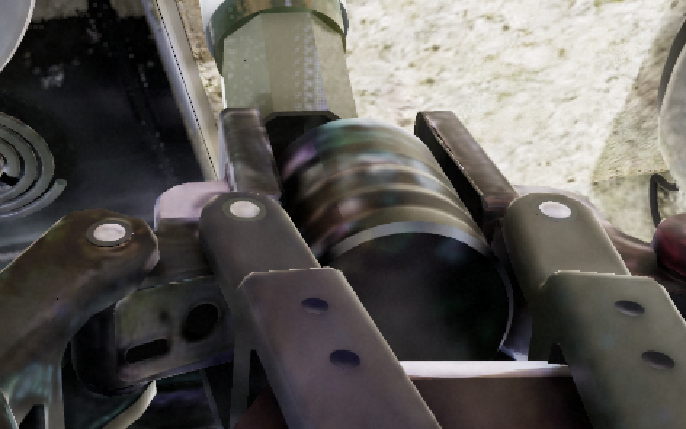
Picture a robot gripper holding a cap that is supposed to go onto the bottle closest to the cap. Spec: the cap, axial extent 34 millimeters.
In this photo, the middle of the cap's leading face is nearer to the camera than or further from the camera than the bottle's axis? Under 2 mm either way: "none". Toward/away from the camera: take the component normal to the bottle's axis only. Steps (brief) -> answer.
Leading end at (351, 200), bottle at (294, 150)
Gap along the axis ≈ 18.5 mm
Pushed straight on, it lands at (335, 116)
Its miss has a component of 27.5 px nearer to the camera
Scale that way ≈ 3.25 px/mm
Offset = 27.5 / 3.25 = 8.5 mm
=> Nearer
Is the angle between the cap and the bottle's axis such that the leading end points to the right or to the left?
Left
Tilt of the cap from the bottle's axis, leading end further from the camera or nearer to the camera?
Further
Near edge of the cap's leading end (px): (335, 119)
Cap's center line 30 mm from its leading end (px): (394, 304)
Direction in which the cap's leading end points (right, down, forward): [-0.02, -0.40, 0.92]
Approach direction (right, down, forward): [-0.03, -0.77, 0.64]
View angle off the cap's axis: 31°
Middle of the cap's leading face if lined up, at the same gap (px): (307, 233)
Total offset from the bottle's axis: 12.0 mm
